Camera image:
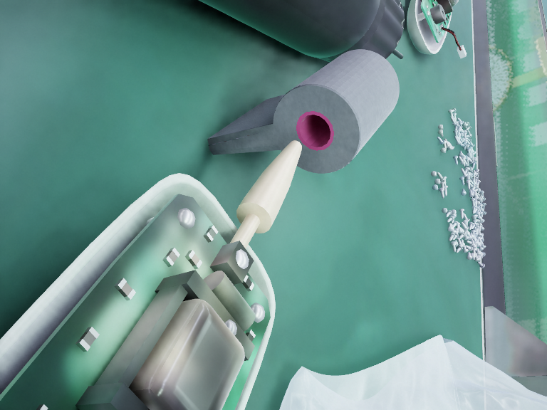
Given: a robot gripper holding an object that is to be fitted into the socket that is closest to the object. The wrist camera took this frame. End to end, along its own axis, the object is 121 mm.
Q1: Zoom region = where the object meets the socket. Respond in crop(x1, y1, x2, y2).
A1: crop(210, 100, 360, 250)
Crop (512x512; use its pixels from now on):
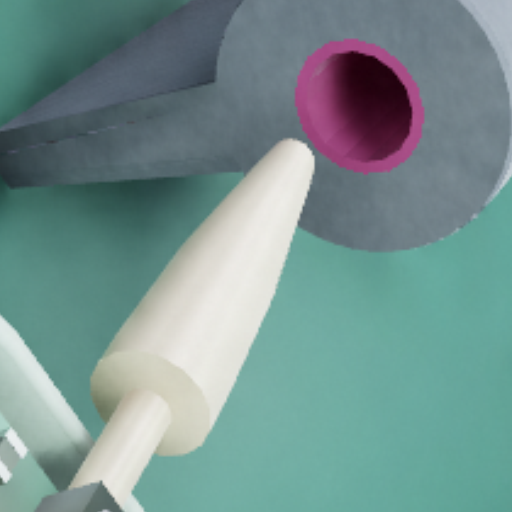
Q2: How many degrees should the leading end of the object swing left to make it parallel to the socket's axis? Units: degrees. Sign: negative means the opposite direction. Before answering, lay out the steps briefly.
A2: Leading end at [293, 158]
30 mm back along its center line: [109, 473]
If it were straight, that would be at [42, 388]
The difference has a component of 61.5 px right
At about 19.02 px/mm, that's 61.5 / 19.02 = 3.2 mm
Its back end leans asin(3.2 / 30) = 6° that way, so its leading end points left
=> -6
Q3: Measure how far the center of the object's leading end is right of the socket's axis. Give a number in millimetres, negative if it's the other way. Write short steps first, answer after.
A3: Leading end at [293, 158], socket at [358, 107]
Gap along the axis ≈ 9.5 mm
Pushed straight in, it lands at [352, 105]
Its miss has a component of 6.5 px left
Scale that way ≈ 14.77 px/mm
Offset = 6.5 / 14.77 = 0.4 mm
=> -0.4
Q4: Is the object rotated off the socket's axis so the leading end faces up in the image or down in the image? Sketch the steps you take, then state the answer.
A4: Leading end at [293, 158]
30 mm back along its center line: [109, 473]
If it were straight, that would be at [42, 388]
The difference has a component of 74.0 px down in the image
At about 17.78 px/mm, that's 74.0 / 17.78 = 4.2 mm
Its back end leans asin(4.2 / 30) = 8° that way, so its leading end points up in the image
=> up
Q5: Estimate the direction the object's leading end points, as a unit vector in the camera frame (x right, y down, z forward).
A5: [0.32, -0.59, 0.74]
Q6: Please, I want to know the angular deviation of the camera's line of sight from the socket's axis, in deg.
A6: 30 deg
